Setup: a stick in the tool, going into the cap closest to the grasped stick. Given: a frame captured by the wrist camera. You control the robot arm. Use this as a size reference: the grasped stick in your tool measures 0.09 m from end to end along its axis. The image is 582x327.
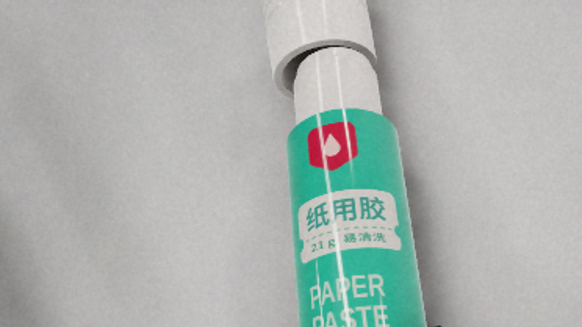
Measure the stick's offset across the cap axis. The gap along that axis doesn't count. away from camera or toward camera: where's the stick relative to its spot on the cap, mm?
toward camera, 3.1 mm
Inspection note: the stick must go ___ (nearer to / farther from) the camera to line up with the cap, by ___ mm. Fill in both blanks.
Farther from, 3.1 mm
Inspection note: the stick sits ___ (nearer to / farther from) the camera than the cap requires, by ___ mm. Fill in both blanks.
Nearer to, 3.1 mm
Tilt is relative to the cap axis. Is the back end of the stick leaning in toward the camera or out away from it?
toward
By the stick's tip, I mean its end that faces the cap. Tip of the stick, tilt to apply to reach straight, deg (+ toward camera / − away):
6.3°
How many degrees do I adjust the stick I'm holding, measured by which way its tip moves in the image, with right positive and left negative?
-2.6°
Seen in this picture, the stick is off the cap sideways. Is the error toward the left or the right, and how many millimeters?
Toward the right, 2.0 mm
